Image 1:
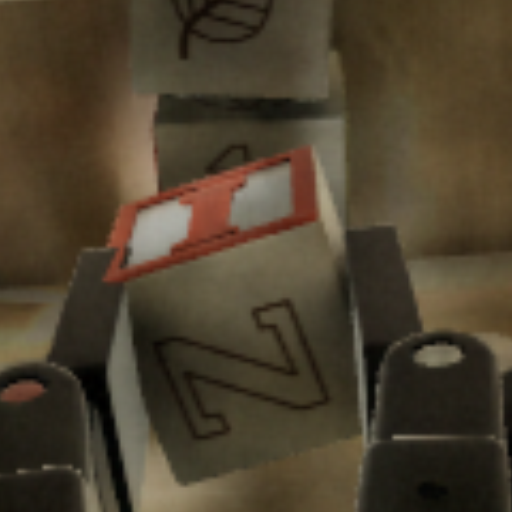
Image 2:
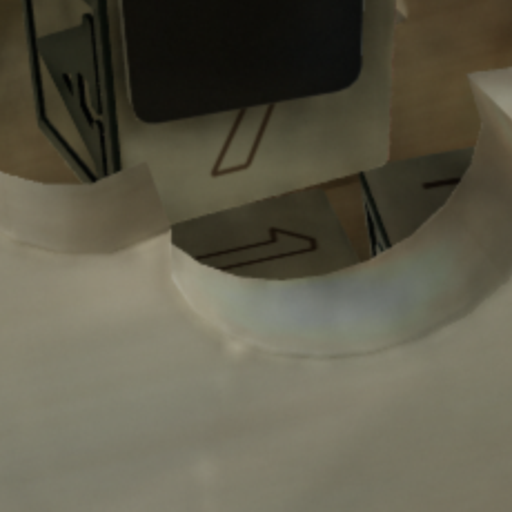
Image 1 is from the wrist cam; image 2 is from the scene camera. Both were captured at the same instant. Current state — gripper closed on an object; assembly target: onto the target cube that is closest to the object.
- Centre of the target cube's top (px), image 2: (228, 269)
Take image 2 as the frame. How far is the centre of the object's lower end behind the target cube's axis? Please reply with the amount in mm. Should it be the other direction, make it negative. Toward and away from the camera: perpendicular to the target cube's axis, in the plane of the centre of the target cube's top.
0
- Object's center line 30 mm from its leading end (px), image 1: (246, 361)
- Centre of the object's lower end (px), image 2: (198, 146)
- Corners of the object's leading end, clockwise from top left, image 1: (117, 205), (312, 141), (376, 329), (190, 385)
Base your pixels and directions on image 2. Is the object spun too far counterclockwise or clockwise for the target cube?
Counterclockwise
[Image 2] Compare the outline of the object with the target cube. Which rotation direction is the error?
Counterclockwise
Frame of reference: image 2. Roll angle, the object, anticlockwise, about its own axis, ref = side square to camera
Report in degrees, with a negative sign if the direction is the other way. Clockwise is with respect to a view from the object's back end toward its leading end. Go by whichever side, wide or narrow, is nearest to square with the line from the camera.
24
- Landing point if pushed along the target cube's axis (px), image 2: (225, 269)
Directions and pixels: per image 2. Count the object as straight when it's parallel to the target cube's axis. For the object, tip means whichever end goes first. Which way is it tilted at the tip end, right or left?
left
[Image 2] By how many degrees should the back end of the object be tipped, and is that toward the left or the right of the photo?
8°, toward the left.
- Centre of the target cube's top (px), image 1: (254, 207)
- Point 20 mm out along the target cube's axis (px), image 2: (198, 136)
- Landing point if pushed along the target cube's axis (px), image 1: (253, 208)
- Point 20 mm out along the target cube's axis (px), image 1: (249, 271)
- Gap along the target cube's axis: 19 mm
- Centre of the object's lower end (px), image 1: (249, 268)
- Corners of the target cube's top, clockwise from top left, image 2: (98, 233), (323, 182), (392, 315), (122, 367)
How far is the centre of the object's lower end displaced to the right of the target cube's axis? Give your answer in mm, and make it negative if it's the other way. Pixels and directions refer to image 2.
0
